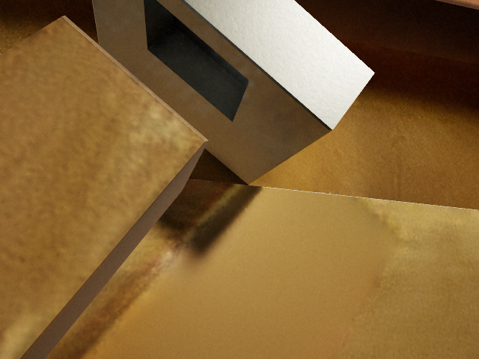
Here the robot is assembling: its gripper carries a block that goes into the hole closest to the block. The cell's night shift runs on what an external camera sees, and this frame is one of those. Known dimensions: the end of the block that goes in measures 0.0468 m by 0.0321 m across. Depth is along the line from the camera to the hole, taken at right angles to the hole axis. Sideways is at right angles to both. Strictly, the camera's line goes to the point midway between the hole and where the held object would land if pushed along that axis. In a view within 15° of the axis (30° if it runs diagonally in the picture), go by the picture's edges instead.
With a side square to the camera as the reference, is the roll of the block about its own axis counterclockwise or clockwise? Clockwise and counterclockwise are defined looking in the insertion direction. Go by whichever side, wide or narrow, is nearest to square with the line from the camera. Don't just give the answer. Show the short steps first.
Across its leading end, its midline runs from (65, 57) to (197, 170)
Square to the camera, that would run from (67, 45) to (189, 176)
So it's rolled about 14° counterclockwise
So: Counterclockwise

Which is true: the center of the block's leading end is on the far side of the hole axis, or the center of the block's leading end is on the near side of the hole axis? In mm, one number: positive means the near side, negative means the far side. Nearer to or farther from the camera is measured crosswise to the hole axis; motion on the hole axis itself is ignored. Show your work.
Leading end at (132, 115), hole at (193, 63)
Gap along the axis ≈ 36.8 mm
Pushed straight in, it lands at (216, 30)
Its miss has a component of 39.6 px to the near side
Scale that way ≈ 1.5 px/mm
Offset = 39.6 / 1.5 = 26.4 mm
So: 26.4

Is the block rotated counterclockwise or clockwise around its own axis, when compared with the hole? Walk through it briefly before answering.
Across its leading end, its midline runs from (65, 57) to (197, 170)
Matched to the hole, that would run from (64, 58) to (198, 169)
So it's rolled about 2° clockwise
So: Clockwise

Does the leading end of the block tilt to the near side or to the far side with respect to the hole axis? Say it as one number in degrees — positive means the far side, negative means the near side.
13
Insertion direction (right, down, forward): [0.59, -0.74, 0.32]
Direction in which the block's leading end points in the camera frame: [0.51, -0.67, 0.53]
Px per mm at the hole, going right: 2.9
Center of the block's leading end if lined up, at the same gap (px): (123, 135)
